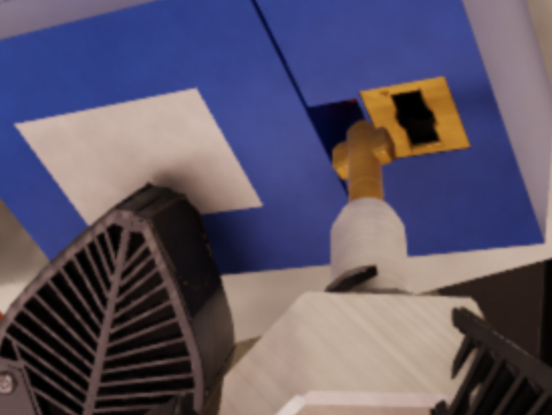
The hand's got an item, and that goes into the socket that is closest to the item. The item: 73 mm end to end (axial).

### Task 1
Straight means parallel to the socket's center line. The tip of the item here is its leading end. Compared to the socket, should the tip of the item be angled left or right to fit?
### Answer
Right.

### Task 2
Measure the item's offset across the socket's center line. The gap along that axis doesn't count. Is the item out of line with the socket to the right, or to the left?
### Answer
left

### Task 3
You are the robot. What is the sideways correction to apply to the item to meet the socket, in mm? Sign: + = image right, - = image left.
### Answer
+9.5 mm

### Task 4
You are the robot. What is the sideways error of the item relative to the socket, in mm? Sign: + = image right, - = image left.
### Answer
-9.5 mm

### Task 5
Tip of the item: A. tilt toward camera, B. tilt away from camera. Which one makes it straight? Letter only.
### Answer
A

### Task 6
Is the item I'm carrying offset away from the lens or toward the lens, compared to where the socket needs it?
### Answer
It's offset toward the lens.

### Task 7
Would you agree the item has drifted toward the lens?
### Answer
Yes
